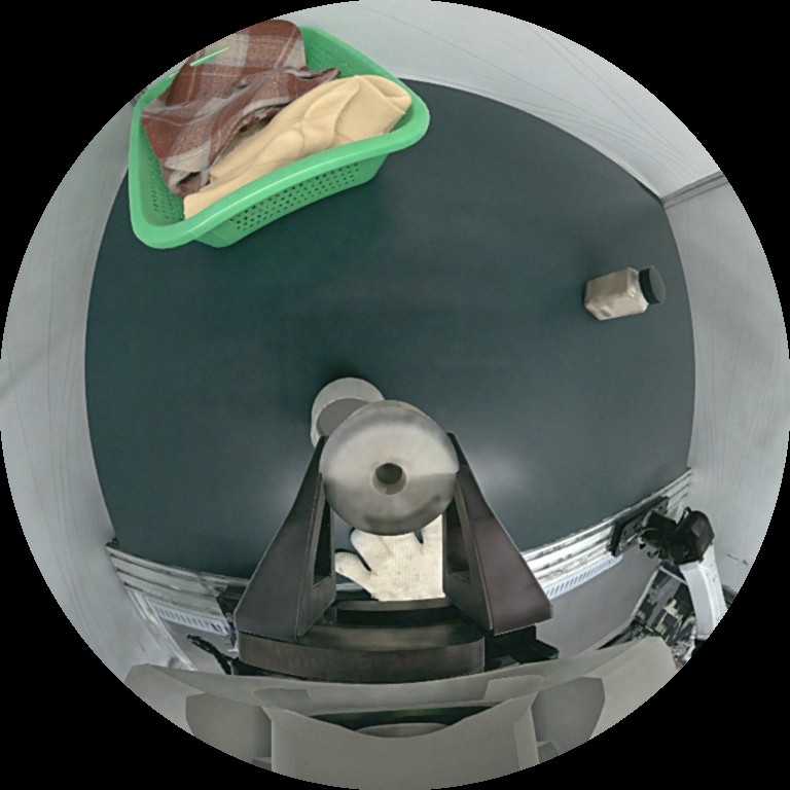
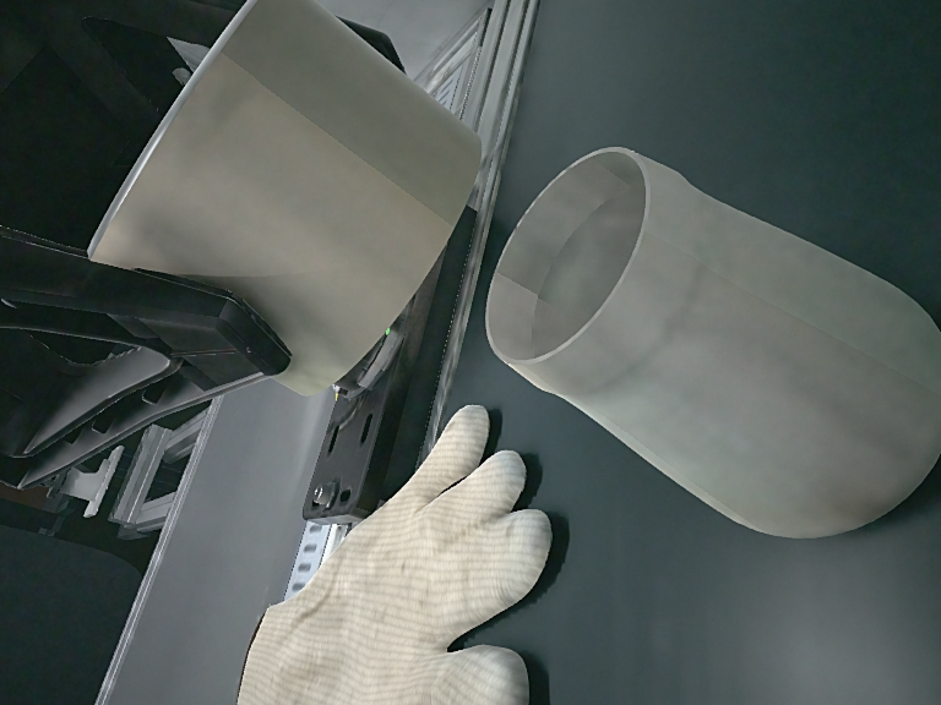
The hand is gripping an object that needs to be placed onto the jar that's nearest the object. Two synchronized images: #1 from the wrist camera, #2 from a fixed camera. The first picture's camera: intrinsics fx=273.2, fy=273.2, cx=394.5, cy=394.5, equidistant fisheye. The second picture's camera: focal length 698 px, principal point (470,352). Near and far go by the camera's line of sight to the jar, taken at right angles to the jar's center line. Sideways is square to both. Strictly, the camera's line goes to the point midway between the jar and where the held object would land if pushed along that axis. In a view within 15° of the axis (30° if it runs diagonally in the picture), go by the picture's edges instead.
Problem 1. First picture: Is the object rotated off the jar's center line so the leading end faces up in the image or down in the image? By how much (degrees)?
Down, 1°
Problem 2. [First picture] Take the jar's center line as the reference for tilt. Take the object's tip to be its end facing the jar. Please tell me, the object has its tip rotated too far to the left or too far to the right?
Too far to the right.
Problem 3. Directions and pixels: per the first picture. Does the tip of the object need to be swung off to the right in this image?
No.
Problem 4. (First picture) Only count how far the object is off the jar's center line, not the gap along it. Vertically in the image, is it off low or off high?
Low
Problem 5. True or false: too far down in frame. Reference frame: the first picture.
True
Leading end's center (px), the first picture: (388,452)
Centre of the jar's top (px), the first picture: (349,435)
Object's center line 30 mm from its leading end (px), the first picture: (389,473)
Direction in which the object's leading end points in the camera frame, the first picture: [-0.03, -0.06, 1.00]
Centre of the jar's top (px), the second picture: (558,254)
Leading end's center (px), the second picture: (381,260)
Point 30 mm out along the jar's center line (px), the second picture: (427,175)
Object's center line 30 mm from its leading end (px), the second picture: (211,144)
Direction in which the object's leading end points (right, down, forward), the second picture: [0.76, 0.50, 0.40]
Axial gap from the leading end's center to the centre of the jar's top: 33 mm
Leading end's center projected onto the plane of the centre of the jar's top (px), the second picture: (536,341)
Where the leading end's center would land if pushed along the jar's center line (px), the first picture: (380,437)
